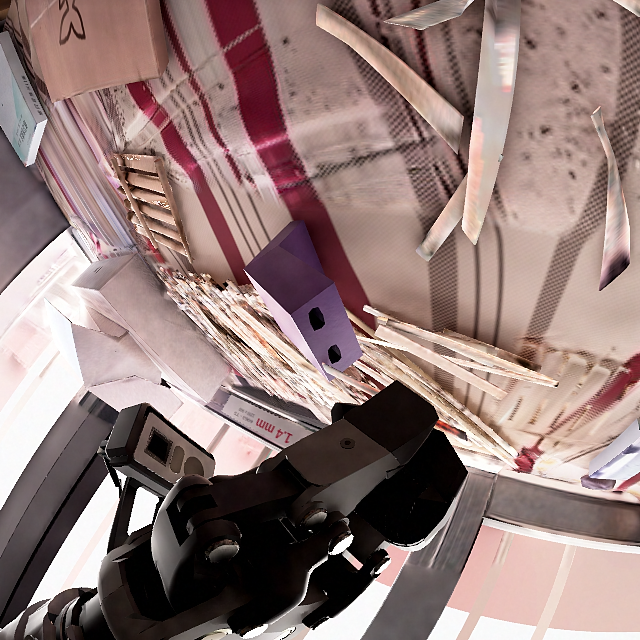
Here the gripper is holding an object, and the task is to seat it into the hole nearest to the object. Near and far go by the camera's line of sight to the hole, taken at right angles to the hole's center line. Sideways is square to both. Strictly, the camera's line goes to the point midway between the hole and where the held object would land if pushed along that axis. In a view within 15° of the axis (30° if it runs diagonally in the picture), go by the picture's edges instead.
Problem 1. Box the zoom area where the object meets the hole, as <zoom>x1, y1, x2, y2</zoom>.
<zoom>280, 330, 400, 450</zoom>
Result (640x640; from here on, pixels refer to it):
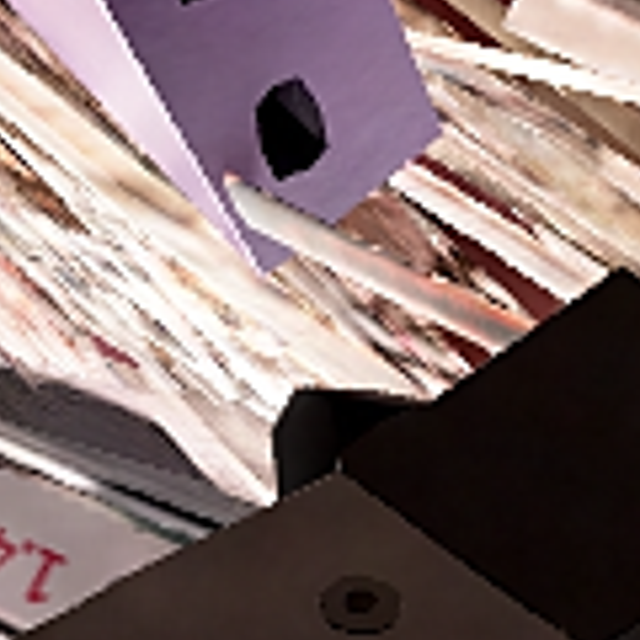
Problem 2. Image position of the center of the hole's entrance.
(290, 129)
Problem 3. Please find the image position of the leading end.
(239, 199)
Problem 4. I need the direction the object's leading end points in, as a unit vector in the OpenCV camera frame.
[-0.64, -0.23, 0.74]
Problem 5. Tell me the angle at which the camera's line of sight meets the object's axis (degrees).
46.9°
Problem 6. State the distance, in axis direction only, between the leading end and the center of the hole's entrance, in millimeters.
0.8 mm
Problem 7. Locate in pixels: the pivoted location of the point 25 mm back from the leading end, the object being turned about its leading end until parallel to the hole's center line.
(414, 380)
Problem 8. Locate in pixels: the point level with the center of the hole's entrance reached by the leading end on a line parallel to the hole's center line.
(234, 194)
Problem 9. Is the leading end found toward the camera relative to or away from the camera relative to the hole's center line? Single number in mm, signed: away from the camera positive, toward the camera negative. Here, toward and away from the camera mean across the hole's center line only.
0.9
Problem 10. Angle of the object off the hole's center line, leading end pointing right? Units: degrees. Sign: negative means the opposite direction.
-13.8
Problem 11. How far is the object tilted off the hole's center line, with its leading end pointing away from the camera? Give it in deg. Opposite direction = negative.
4.9
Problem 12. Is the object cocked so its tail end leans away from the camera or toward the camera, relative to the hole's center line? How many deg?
Toward, 4.9°
